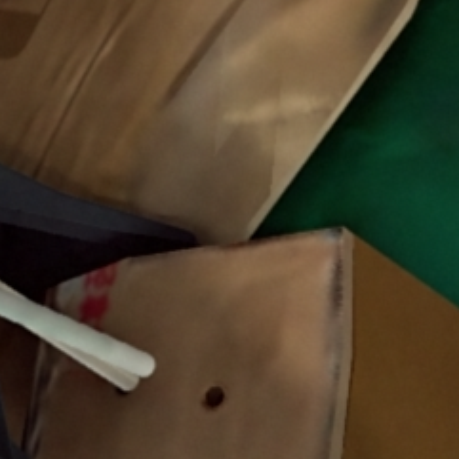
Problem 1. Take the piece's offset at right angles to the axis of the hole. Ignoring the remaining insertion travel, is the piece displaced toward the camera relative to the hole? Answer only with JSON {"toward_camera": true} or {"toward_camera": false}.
{"toward_camera": false}
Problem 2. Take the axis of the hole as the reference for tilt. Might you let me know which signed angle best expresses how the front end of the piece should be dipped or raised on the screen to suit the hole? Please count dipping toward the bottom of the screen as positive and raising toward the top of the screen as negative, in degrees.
+3°
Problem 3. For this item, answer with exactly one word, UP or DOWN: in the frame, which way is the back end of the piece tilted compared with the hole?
DOWN
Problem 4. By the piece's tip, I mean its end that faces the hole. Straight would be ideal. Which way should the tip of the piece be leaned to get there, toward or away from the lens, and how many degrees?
Toward the lens, 4°
